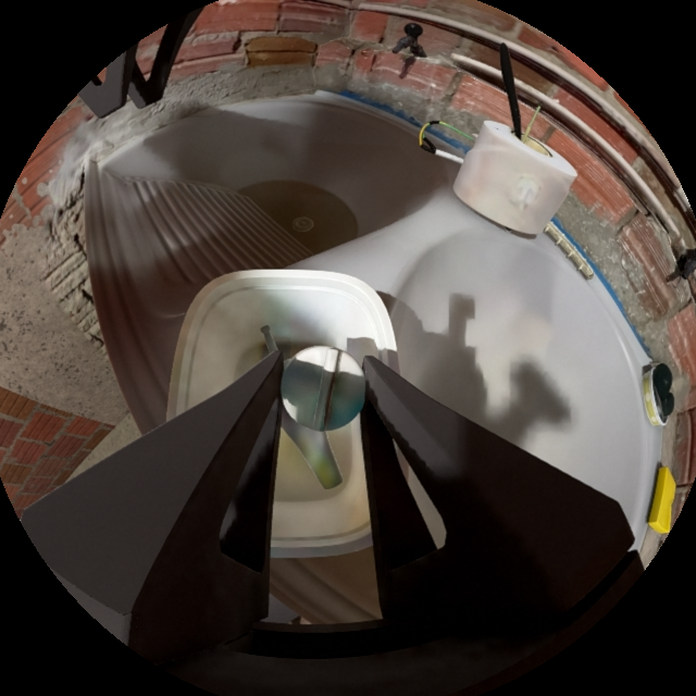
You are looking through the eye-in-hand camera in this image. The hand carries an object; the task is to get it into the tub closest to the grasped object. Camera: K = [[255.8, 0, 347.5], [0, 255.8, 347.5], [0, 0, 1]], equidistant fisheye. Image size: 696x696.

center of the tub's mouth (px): (281, 399)
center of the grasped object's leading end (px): (321, 386)
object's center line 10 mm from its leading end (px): (324, 389)
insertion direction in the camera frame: [-0.17, 0.39, 0.91]
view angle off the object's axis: 8°
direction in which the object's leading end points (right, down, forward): [-0.21, 0.06, 0.97]
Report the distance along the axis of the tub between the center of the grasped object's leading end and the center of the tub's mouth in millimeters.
Hard to tell when looking along the axis: probably 3 to 14 mm. A side view would help.
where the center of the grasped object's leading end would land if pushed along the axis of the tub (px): (319, 390)
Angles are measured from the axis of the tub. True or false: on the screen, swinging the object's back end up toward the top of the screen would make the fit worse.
False
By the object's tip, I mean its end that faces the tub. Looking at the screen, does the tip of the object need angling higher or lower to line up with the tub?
Lower
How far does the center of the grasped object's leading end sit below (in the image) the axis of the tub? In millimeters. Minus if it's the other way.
-4
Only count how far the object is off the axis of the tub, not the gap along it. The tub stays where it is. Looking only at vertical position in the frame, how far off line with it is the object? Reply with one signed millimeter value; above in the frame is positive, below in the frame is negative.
+4 mm
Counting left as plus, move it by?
13 mm
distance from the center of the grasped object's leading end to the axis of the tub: 14 mm
